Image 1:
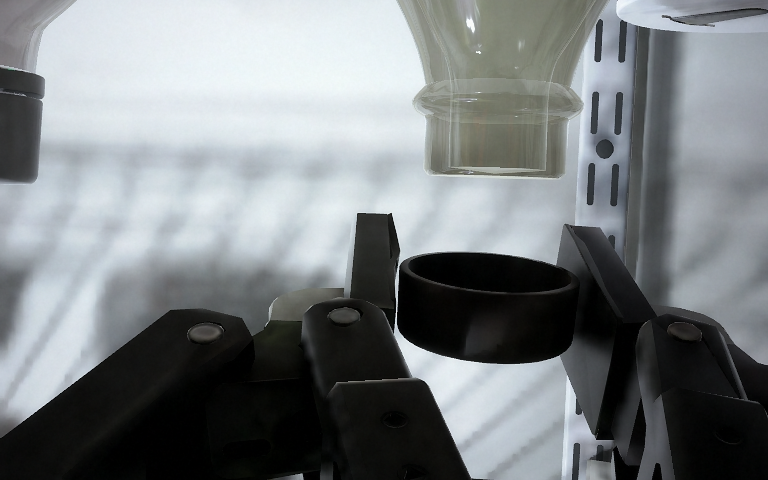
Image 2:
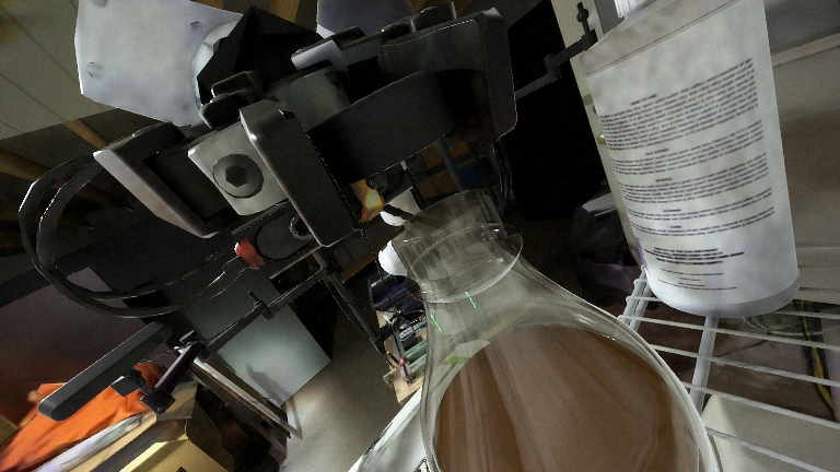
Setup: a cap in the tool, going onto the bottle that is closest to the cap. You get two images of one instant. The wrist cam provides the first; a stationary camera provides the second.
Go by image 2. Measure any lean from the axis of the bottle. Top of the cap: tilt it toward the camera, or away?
Away
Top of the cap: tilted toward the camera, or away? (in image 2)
Toward
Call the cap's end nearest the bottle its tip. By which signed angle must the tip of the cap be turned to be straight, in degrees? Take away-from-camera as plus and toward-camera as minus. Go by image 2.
-8°
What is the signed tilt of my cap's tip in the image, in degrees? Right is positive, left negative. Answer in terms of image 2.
-2°
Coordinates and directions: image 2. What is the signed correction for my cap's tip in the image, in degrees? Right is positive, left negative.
2°
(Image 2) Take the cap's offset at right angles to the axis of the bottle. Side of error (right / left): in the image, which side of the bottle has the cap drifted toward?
Left
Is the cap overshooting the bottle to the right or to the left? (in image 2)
left
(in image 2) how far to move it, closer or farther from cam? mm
closer, 4.4 mm
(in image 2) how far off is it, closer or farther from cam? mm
farther, 4.4 mm
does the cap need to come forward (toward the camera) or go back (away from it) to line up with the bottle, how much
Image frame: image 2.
forward, 4.4 mm
